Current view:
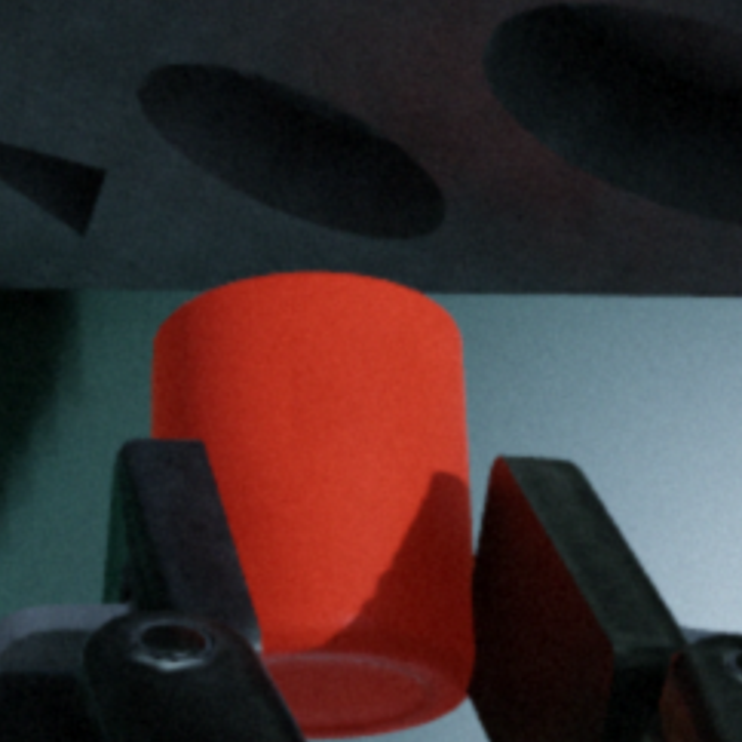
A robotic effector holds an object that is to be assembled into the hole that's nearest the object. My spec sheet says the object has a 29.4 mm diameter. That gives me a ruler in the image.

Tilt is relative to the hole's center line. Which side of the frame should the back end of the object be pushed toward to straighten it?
Left

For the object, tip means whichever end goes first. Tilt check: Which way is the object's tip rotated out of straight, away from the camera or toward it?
The tip is rotated 15° away from the camera.

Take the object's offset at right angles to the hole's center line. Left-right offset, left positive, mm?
-9 mm

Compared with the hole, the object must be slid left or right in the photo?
Left

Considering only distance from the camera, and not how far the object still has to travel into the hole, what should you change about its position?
Move it farther from the camera

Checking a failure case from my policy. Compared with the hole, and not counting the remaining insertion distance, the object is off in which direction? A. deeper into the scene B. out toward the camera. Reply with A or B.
B

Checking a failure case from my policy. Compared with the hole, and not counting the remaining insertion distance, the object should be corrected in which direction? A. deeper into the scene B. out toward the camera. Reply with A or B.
A
